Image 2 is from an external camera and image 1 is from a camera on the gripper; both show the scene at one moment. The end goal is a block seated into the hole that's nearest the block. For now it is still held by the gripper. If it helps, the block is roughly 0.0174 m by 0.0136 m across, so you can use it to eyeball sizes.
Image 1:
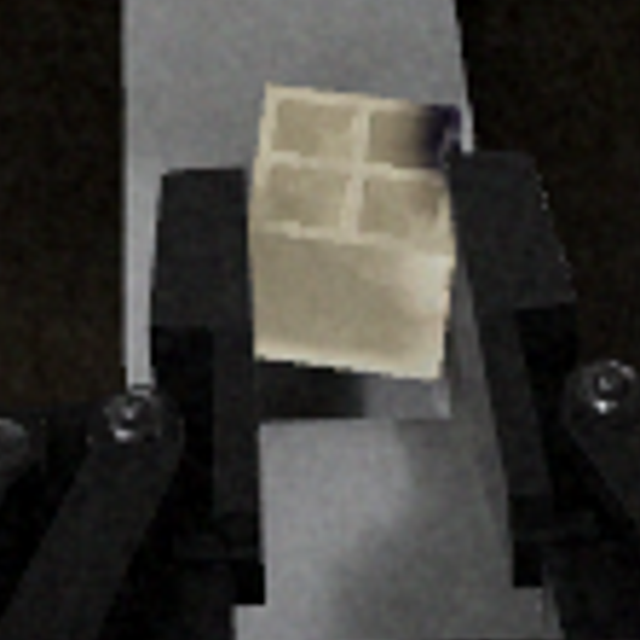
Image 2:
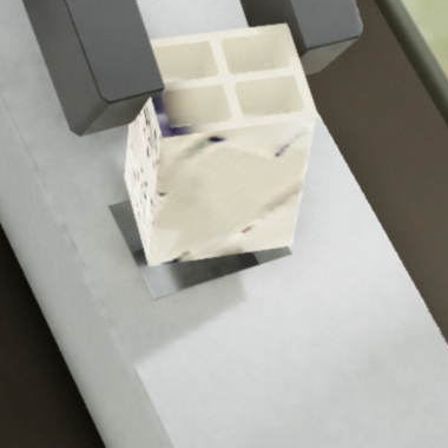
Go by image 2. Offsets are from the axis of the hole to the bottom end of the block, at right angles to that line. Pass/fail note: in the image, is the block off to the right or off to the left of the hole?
Off to the right

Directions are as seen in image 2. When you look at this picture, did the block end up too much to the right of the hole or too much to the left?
right

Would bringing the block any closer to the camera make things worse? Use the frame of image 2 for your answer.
Yes

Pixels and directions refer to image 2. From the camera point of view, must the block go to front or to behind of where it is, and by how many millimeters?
To behind, 1.4 mm

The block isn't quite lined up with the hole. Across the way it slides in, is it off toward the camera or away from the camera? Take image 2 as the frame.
toward

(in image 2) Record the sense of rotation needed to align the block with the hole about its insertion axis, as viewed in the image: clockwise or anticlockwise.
anticlockwise

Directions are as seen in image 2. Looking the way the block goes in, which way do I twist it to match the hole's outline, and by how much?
Counterclockwise, 10°

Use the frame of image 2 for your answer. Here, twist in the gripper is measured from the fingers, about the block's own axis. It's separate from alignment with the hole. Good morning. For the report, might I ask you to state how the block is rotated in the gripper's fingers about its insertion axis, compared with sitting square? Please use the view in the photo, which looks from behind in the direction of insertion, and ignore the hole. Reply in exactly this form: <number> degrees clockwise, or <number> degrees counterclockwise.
9 degrees clockwise

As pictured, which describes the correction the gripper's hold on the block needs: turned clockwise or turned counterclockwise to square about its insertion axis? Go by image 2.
It needs to be turned counterclockwise.
